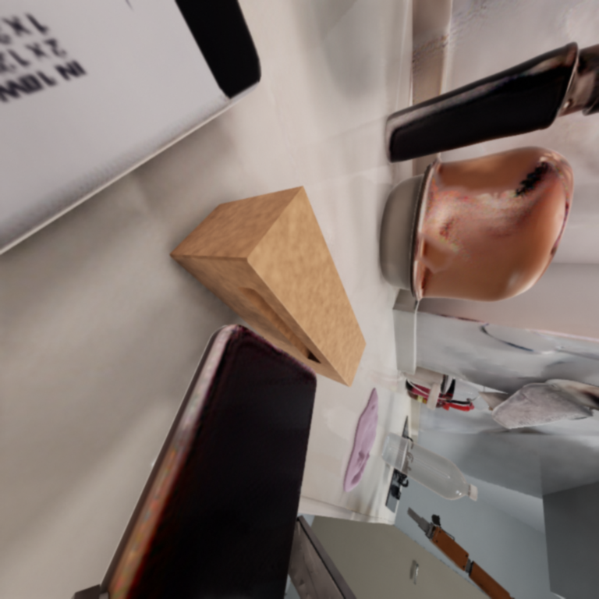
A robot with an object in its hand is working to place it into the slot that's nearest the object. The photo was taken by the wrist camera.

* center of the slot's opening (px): (288, 333)
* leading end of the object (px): (279, 350)
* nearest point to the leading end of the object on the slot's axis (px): (279, 350)
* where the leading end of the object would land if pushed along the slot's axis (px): (288, 334)
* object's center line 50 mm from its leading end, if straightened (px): (222, 455)

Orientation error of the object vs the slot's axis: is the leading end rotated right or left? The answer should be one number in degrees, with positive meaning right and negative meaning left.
-14

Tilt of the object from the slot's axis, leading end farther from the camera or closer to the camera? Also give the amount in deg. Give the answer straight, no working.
farther, 6 degrees

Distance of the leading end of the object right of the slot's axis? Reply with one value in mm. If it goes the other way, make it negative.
0.3

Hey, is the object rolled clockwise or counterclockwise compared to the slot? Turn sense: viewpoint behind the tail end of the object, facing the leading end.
counterclockwise
